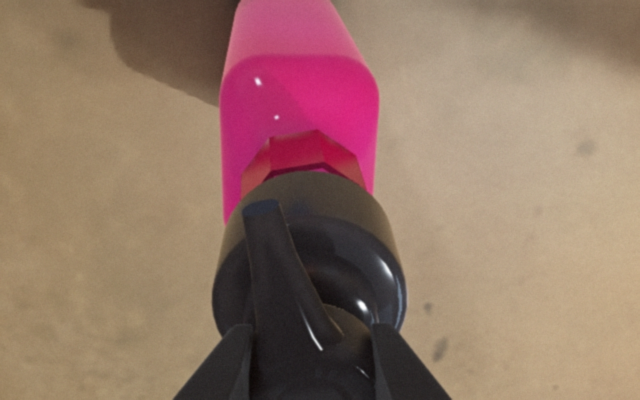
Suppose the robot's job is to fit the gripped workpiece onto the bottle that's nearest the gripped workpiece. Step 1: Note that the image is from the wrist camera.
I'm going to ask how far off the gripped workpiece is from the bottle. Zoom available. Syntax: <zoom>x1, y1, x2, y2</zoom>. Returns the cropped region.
<zoom>120, 70, 450, 400</zoom>
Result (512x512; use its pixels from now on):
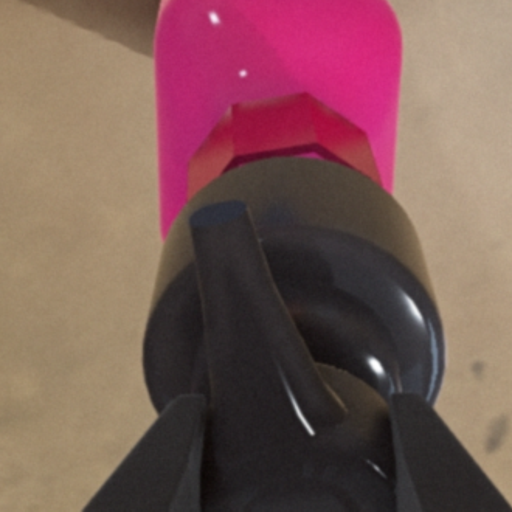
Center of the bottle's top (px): (291, 237)
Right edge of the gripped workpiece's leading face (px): (425, 266)
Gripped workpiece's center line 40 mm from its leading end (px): (298, 465)
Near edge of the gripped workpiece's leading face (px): (276, 156)
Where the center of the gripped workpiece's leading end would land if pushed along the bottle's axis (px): (287, 240)
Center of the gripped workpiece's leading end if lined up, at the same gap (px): (296, 277)
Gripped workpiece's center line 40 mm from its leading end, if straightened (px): (316, 480)
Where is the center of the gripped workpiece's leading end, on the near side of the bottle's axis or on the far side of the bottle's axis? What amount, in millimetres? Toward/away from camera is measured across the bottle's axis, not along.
Far side, 0.3 mm
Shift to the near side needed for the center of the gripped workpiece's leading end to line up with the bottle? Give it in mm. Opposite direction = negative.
0.3
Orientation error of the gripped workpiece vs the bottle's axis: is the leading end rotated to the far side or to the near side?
Far side
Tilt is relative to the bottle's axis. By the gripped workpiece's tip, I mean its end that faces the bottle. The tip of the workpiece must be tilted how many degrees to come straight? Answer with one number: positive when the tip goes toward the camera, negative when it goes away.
+3°
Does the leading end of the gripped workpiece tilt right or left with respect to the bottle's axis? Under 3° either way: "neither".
neither
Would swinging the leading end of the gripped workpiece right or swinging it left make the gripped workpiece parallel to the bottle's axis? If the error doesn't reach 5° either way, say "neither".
neither
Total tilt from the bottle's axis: 4°
